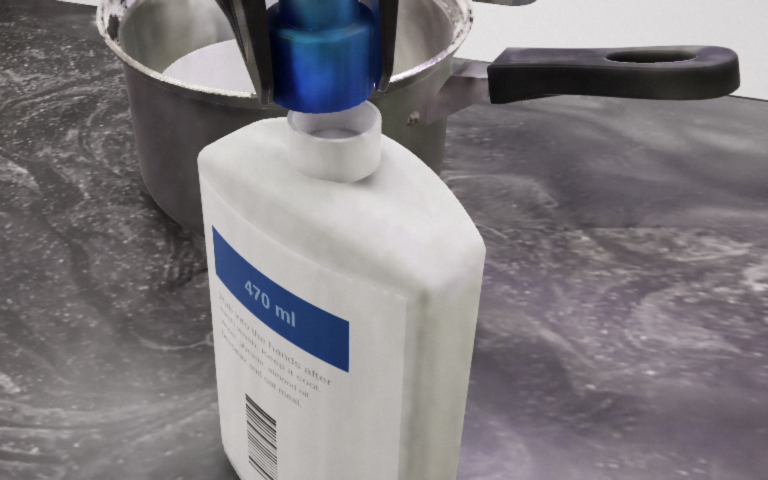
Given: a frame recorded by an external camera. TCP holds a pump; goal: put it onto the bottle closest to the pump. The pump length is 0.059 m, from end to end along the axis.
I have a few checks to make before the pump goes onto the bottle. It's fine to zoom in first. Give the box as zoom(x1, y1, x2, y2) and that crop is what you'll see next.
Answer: zoom(230, 0, 450, 220)
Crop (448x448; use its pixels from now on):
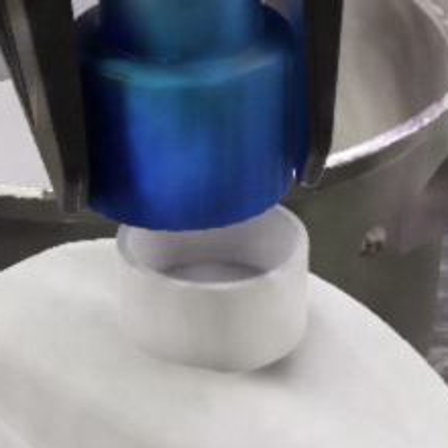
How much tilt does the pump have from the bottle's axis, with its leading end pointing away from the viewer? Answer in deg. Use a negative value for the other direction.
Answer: -0.5
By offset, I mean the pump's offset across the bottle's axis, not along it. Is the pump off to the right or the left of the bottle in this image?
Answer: The left
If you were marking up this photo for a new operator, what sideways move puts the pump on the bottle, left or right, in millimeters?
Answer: Right, 4 mm
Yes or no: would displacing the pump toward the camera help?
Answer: Yes
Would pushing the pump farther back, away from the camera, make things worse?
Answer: Yes
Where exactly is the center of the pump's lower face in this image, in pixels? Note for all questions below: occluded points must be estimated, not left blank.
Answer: (182, 178)
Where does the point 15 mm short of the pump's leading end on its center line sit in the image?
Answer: (180, 77)
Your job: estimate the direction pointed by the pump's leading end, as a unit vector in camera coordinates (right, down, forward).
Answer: [-0.02, 0.80, 0.60]
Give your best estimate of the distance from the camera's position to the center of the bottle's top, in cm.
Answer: 29.4 cm
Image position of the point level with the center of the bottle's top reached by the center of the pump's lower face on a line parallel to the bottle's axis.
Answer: (183, 226)
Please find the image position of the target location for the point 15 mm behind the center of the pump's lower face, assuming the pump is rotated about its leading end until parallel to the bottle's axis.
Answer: (180, 77)
